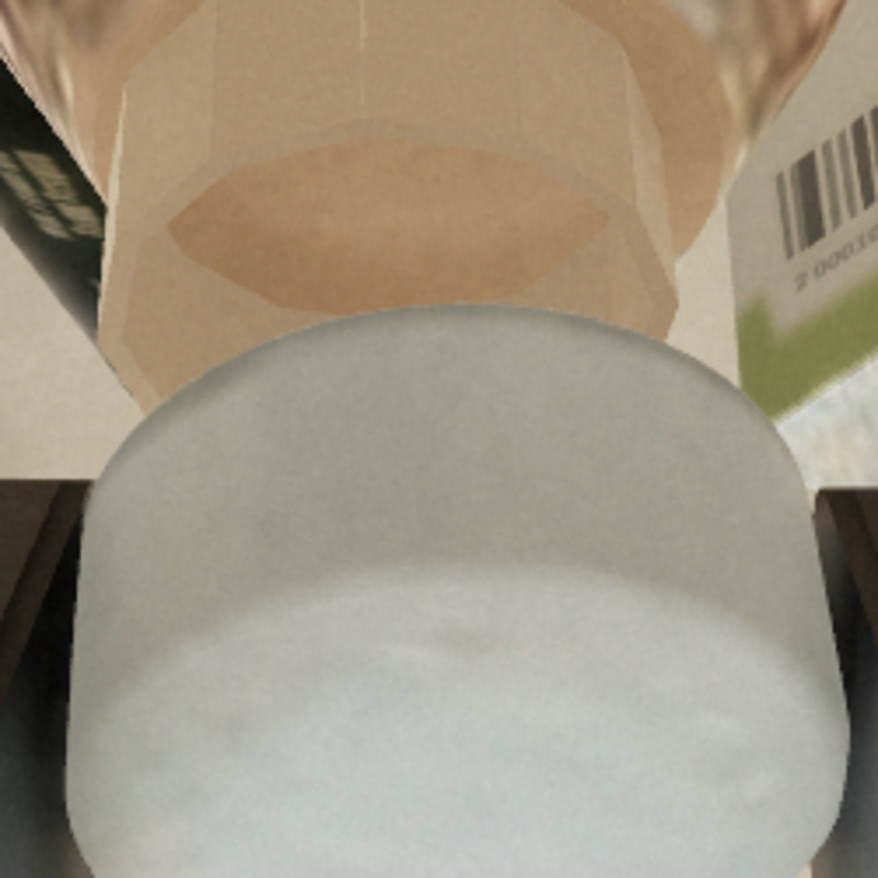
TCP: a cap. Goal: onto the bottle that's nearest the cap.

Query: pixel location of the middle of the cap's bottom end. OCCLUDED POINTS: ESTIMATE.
(444, 543)
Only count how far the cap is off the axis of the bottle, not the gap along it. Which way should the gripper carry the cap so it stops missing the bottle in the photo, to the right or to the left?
It should carry it to the left.
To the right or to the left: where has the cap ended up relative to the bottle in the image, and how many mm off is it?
To the right, 3.0 mm
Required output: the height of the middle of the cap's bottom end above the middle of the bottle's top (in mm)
15.3 mm
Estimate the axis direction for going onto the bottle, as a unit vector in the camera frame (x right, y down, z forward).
[-0.02, -0.68, 0.73]
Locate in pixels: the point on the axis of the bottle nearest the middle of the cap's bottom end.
(388, 542)
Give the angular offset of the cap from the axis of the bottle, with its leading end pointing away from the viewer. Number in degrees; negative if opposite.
1.0
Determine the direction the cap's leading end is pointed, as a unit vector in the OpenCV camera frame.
[-0.05, -0.66, 0.75]
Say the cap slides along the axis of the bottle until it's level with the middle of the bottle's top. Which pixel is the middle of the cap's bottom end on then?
(440, 327)
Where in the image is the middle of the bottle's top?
(387, 325)
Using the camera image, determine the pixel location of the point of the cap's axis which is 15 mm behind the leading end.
(458, 785)
